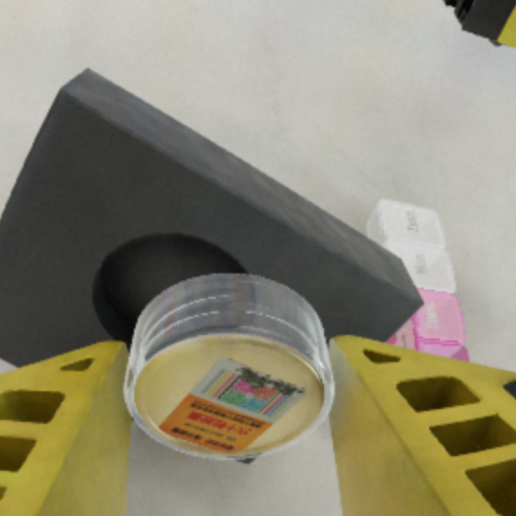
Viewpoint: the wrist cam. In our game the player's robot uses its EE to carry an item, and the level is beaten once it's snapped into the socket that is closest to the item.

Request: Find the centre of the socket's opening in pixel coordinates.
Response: [173, 305]

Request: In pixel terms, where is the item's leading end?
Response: [228, 348]

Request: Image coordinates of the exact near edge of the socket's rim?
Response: [176, 233]

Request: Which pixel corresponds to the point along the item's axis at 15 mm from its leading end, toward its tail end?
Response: [229, 405]

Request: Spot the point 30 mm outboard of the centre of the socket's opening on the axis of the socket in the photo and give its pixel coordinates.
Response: [160, 399]

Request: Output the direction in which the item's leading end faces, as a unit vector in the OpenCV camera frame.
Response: [-0.02, -0.47, 0.88]

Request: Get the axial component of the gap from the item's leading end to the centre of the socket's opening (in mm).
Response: 18.7 mm

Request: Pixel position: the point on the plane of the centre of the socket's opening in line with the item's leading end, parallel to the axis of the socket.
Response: [228, 294]

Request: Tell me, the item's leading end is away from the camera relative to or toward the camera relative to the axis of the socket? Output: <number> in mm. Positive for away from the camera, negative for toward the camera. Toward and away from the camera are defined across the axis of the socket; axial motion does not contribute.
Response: -4.5

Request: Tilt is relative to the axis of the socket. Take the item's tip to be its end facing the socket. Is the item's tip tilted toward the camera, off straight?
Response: Yes.

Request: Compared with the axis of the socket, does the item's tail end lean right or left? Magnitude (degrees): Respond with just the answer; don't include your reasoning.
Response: 0°

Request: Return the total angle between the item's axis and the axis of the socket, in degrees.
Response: 2°
